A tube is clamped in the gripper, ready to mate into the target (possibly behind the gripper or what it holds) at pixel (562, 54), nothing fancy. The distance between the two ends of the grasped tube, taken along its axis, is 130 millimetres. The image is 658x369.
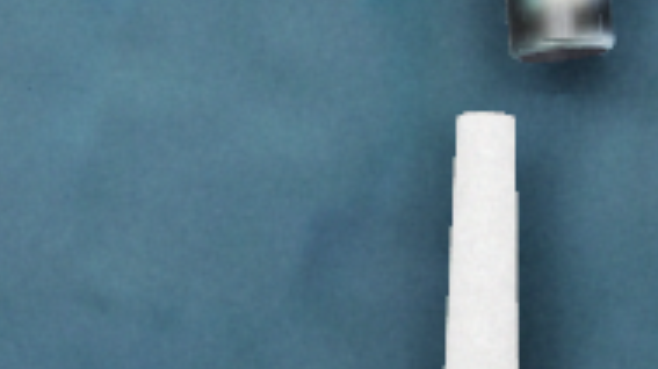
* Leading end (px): [486, 117]
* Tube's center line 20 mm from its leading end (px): [482, 311]
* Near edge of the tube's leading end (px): [485, 112]
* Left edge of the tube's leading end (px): [457, 116]
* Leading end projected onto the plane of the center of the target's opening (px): [481, 59]
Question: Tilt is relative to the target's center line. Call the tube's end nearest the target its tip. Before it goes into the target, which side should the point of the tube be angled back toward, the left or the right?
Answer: It should be angled back toward the left.
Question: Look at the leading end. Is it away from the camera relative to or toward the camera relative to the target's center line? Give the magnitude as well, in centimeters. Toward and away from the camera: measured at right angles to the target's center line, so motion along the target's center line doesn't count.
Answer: Unclear from this view: somewhere between 0.60 cm toward and 0.60 cm away. I'd look again from closer, or from another side.
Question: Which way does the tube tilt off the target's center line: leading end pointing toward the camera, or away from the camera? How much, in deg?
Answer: Away, 4 degrees
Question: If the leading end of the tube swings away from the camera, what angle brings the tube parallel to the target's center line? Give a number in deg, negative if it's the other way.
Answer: -4
